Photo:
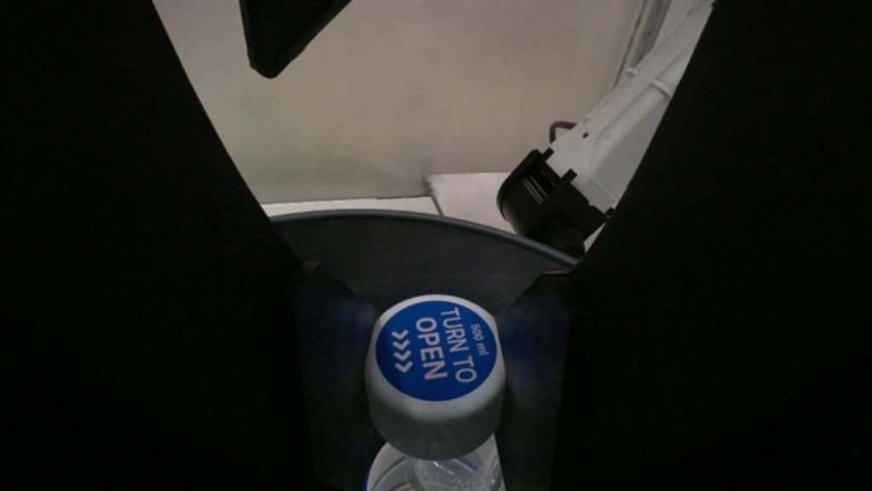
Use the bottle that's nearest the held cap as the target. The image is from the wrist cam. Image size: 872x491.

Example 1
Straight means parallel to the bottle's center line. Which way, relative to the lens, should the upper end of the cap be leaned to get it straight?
Away from the lens
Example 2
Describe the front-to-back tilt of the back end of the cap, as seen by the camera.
Leaning toward the camera
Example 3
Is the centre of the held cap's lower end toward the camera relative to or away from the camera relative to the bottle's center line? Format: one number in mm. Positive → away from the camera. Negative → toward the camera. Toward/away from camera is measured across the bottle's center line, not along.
-9.6
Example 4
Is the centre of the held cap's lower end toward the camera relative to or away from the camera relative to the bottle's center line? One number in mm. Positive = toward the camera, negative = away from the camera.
+9.6
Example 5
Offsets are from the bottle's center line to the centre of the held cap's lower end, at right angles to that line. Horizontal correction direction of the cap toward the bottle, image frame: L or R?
R
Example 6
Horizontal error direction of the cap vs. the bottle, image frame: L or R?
L
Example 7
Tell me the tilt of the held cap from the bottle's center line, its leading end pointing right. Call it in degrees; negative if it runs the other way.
+5
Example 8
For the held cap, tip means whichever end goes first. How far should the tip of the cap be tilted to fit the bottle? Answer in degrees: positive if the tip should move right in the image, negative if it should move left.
-5°
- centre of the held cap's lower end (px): (436, 389)
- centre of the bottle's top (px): (462, 432)
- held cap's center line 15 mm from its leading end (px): (436, 349)
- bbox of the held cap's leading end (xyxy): [367, 335, 504, 461]
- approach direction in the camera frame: [-0.09, 0.78, 0.62]
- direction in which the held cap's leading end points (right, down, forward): [0.00, 0.78, 0.63]
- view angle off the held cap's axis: 31°
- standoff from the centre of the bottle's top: 33.7 mm
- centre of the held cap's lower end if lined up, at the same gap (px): (480, 365)
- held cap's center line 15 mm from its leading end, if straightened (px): (442, 349)
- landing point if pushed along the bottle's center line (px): (425, 455)
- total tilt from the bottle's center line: 5°
